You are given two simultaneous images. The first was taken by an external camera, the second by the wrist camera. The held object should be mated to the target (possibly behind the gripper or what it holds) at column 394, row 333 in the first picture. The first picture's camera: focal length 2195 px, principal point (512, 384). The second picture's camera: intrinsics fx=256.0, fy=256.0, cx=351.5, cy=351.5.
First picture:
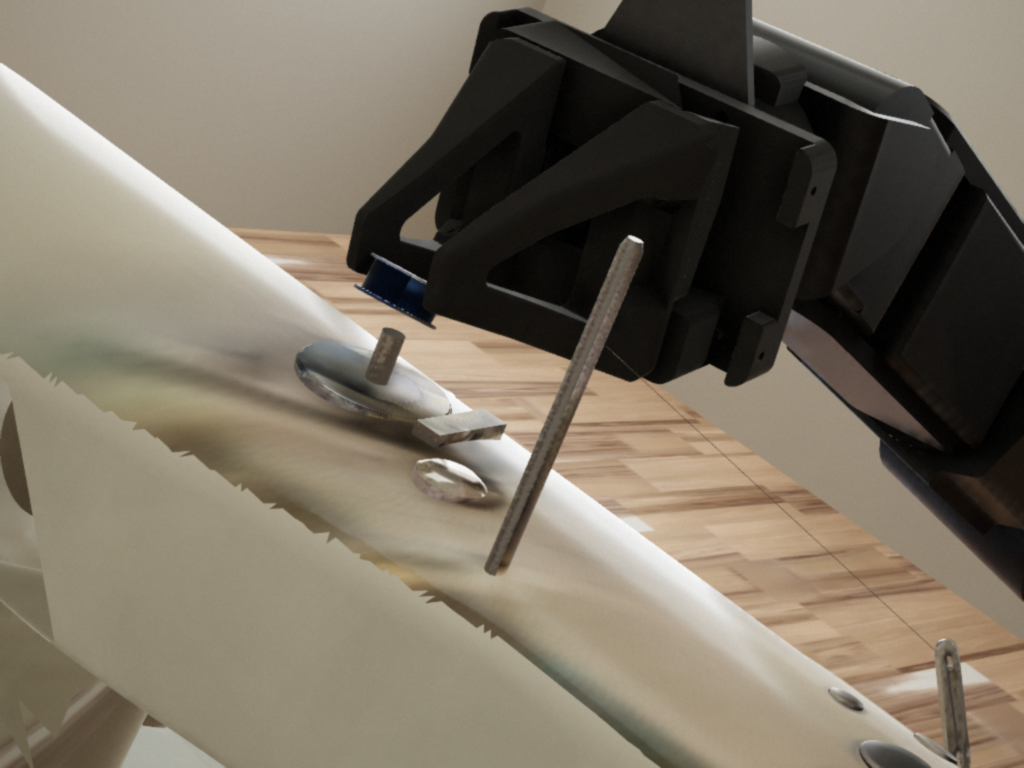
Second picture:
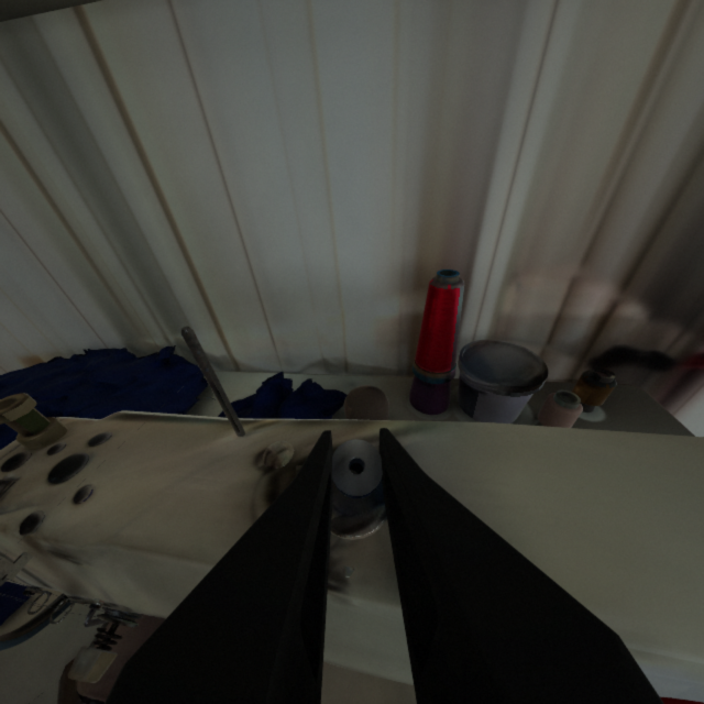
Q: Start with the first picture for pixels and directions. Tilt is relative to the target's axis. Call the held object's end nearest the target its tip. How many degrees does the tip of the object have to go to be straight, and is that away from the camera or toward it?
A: 17.5°, away from the camera
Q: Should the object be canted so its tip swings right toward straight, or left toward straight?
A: Right
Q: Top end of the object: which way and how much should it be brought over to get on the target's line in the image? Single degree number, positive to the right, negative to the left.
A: -6.8°
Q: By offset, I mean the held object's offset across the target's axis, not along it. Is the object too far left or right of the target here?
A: left
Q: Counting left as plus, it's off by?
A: 2.0 mm
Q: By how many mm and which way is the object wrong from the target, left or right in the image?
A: 2.0 mm left
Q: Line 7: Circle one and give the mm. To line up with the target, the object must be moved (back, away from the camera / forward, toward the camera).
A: Forward, toward the camera, 1.7 mm
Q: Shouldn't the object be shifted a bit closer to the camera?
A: Yes
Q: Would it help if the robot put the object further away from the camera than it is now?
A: No
